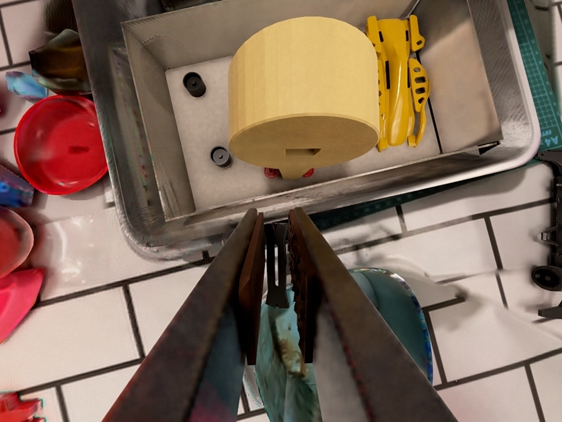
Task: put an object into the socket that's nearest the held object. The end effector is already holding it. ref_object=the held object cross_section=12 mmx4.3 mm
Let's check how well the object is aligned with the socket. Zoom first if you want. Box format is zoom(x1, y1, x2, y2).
zoom(150, 110, 380, 340)
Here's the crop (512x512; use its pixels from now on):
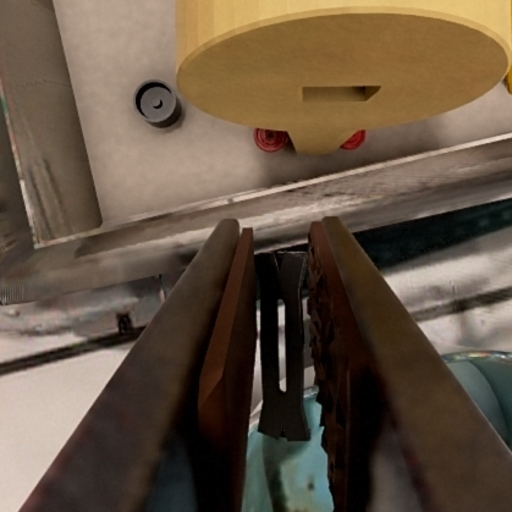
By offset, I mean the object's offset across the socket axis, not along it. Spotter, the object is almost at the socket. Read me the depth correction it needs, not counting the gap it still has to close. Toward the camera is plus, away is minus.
-3.1 mm
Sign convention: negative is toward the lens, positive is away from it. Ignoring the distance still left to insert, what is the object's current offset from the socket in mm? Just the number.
-3.1
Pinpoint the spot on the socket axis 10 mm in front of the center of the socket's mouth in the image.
(337, 139)
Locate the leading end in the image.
(282, 250)
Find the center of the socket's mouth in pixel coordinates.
(336, 94)
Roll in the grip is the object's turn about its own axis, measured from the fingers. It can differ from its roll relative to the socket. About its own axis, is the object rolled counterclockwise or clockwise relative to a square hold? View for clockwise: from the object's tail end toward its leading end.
Counterclockwise
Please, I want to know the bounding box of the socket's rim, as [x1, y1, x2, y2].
[297, 85, 380, 102]
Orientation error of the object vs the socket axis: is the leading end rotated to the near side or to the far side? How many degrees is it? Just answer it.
Near side, 1°
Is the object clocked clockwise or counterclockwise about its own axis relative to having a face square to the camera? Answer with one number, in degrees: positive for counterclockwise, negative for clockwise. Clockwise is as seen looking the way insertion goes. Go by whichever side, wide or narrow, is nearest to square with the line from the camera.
22
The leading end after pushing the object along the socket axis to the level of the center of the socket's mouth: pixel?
(279, 91)
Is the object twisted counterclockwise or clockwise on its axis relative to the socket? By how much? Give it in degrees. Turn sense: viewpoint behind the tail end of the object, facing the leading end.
Counterclockwise, 21°
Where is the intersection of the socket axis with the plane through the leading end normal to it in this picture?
(340, 249)
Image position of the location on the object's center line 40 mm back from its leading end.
(285, 436)
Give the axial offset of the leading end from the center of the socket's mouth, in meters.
0.0346 m
